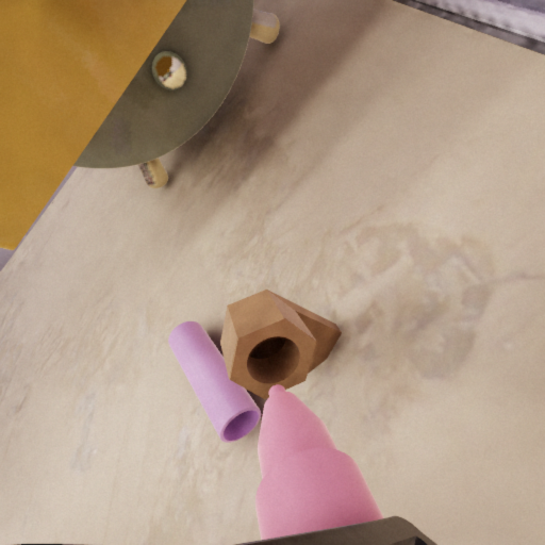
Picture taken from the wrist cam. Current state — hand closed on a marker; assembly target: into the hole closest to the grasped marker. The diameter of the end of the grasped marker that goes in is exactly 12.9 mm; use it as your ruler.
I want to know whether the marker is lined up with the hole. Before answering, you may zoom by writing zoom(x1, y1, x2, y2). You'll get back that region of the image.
zoom(150, 260, 430, 540)
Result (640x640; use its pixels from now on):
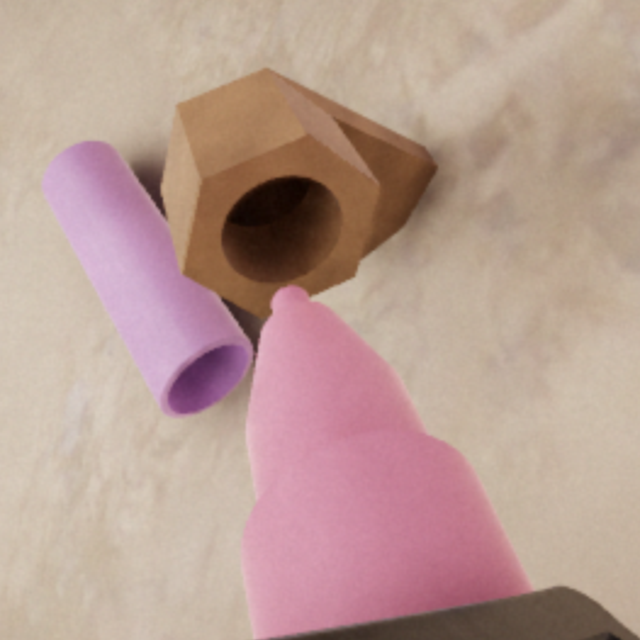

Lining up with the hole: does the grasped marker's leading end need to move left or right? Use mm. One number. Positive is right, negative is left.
2.6

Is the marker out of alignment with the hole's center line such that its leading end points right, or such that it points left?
right

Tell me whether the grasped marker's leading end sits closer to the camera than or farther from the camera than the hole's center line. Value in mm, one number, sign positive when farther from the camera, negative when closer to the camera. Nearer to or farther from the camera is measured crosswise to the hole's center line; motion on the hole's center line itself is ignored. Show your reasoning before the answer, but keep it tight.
Leading end at x=288, y=297, hole at x=282, y=231
Gap along the axis ≈ 16.7 mm
Pushed straight in, it lands at x=255, y=216
Its miss has a component of 24.5 px closer to the camera
Scale that way ≈ 6.0 px/mm
Offset = 24.5 / 6.0 = 4.1 mm
Answer: -4.1

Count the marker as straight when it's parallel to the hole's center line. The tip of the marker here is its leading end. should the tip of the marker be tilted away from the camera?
no

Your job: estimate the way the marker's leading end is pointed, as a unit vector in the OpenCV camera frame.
[-0.19, -0.29, 0.94]

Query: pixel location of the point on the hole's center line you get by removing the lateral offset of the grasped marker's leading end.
x=319, y=311
